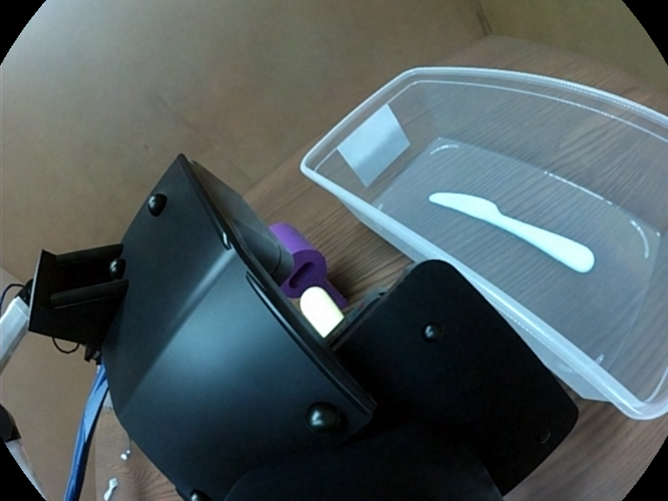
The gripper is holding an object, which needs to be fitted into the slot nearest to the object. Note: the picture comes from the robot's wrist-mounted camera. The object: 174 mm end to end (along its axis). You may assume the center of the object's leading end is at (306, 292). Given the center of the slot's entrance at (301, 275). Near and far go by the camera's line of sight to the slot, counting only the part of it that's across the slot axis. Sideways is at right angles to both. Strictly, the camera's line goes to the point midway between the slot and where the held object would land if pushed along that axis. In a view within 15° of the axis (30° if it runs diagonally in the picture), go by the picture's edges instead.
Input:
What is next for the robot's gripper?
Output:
Shift the object 5 mm right and 2 mm to the near side. Then push it straight in.
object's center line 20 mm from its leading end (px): (319, 308)
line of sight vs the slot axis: 41.2°
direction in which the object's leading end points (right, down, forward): [-0.52, -0.45, 0.73]
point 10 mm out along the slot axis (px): (307, 282)
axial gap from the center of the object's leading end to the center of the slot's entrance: 17 mm
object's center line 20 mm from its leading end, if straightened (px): (319, 308)
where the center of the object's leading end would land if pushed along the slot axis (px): (297, 281)
